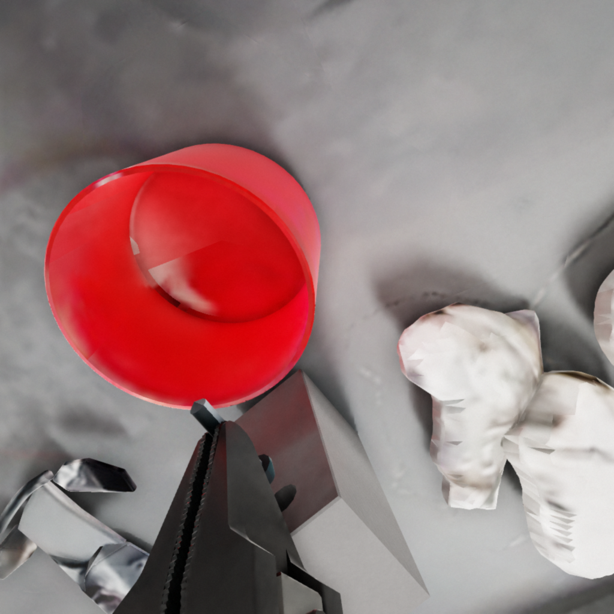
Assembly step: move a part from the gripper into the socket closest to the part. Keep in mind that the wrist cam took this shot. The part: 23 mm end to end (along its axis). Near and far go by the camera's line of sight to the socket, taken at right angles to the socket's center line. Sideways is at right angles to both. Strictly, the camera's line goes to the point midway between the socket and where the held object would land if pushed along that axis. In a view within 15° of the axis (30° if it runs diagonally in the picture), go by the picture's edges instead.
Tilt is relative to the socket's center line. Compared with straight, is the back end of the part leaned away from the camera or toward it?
Toward the camera

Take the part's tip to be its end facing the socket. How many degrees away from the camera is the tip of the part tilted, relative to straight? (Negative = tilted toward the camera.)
5°
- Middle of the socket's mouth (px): (281, 500)
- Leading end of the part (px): (266, 481)
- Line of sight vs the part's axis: 62°
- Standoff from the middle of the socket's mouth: 5.2 mm
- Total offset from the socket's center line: 0.5 mm
